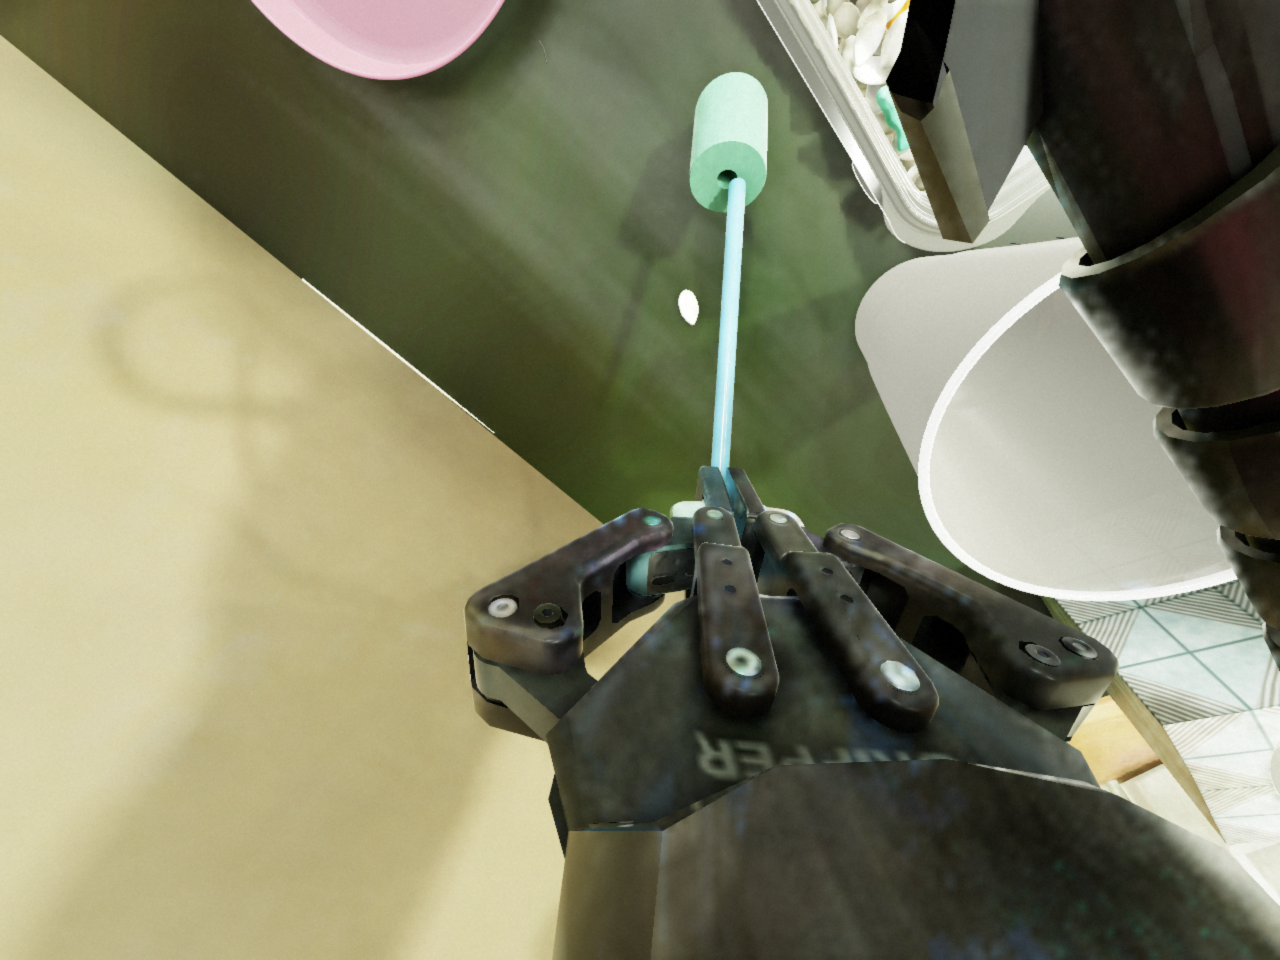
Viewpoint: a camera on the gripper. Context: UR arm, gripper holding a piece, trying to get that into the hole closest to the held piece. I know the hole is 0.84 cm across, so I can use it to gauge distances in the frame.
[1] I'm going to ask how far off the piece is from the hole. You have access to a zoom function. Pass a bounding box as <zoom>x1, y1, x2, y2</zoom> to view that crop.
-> <zoom>700, 150, 810, 260</zoom>
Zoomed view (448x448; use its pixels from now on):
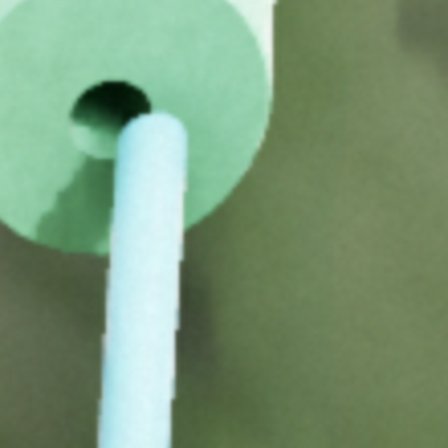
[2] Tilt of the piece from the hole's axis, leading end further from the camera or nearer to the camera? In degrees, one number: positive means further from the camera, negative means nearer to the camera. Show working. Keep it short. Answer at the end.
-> If it were straight, the piece would be seen about 38° from end-on
It's seen about 50° from end-on
Its back end leans 50 - 38 = 12° further from the camera, so its leading end points nearer to the camera
=> -12
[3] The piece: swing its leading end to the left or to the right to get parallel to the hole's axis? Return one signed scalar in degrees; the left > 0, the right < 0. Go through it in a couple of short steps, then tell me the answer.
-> Leading end at (152, 133)
20 mm back along its center line: (141, 320)
If it were straight, that would be at (145, 287)
The difference has a component of 2.0 px to the left
At about 10.44 px/mm, that's 2.0 / 10.44 = 0.2 mm
Its back end leans asin(0.2 / 20) = 1° that way, so its leading end points to the right
=> 1
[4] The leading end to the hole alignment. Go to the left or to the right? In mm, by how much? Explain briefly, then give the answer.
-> Leading end at (152, 133), hole at (110, 120)
Gap along the axis ≈ 2.1 mm
Pushed straight in, it lands at (153, 117)
Its miss has a component of 43.1 px to the right
Scale that way ≈ 10.16 px/mm
Offset = 43.1 / 10.16 = 4.2 mm
=> 4.2 mm left
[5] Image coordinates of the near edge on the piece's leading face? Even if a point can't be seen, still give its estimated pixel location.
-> (154, 106)
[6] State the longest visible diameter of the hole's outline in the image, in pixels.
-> 87
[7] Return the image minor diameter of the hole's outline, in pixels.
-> 76
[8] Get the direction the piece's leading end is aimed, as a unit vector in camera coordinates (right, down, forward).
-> [0.08, -0.99, 0.10]
